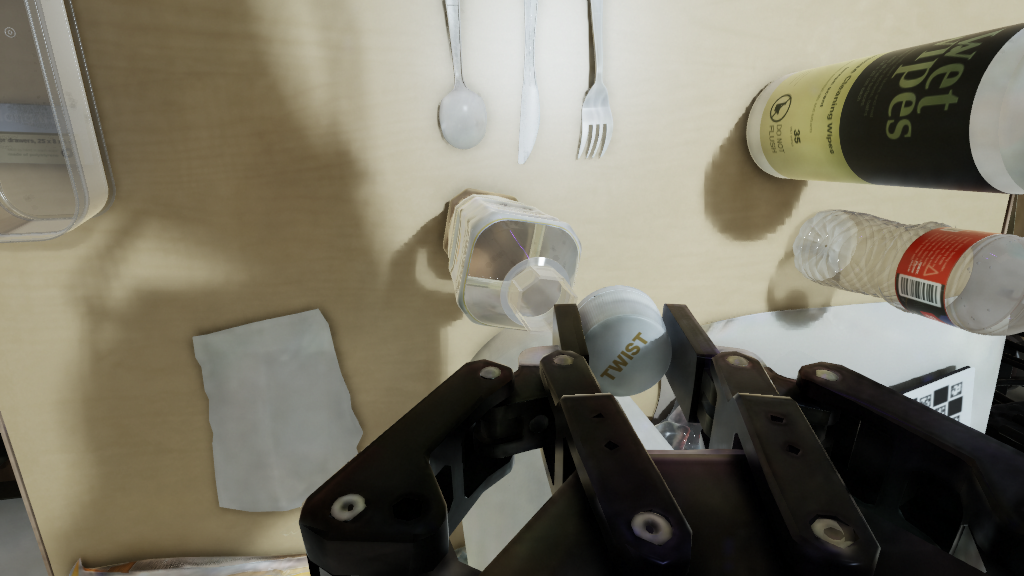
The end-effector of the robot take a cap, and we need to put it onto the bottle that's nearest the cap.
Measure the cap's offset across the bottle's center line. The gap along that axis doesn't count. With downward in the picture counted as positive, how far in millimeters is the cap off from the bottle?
-1.8 mm
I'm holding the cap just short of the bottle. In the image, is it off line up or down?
up
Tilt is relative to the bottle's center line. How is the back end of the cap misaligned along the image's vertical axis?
Tilted down
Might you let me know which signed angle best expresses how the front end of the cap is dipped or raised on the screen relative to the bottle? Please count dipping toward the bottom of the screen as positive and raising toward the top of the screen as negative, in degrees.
-6°
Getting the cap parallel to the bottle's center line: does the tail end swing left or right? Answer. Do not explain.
right
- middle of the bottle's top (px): [546, 306]
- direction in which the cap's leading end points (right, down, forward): [0.02, -0.36, 0.93]
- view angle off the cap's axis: 27°
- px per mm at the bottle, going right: 2.4
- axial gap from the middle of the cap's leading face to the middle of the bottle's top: 33.5 mm
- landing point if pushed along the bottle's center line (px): [583, 300]
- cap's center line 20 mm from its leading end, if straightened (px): [637, 348]
